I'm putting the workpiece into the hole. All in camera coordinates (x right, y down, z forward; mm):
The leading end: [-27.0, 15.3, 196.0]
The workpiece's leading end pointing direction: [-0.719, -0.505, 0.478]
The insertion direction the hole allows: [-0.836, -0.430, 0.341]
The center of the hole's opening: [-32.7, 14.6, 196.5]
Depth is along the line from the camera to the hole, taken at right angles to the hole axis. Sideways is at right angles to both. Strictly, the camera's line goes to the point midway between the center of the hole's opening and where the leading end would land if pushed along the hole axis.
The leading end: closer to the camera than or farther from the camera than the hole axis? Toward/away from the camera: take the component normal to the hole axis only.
Farther
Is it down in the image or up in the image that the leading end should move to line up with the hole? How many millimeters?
2.2 mm down
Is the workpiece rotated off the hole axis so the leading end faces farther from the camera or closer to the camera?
Farther
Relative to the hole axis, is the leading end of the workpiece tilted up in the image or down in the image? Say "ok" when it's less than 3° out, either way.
Up
